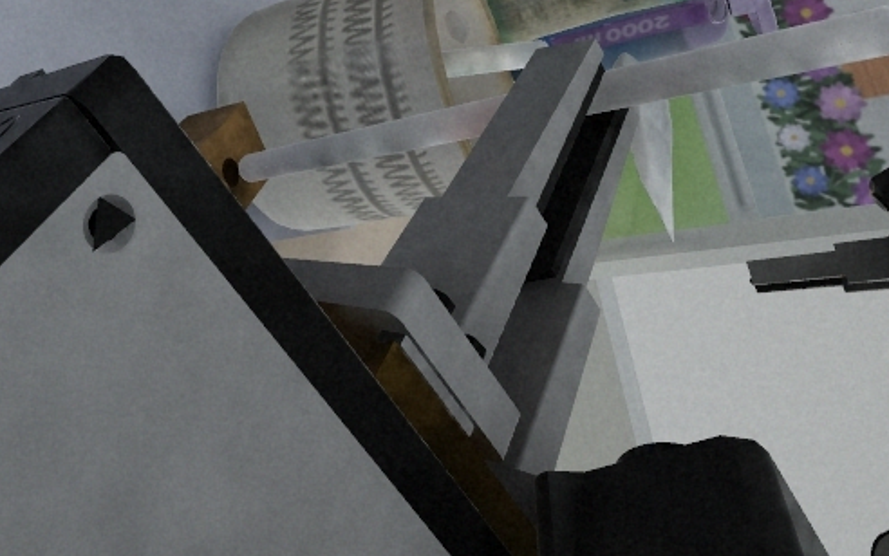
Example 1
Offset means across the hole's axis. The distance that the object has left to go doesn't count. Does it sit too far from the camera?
Yes.

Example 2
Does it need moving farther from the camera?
No.

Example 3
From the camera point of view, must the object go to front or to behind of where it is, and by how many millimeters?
To front, 3.5 mm

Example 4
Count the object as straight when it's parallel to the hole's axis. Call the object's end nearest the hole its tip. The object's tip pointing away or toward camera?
away
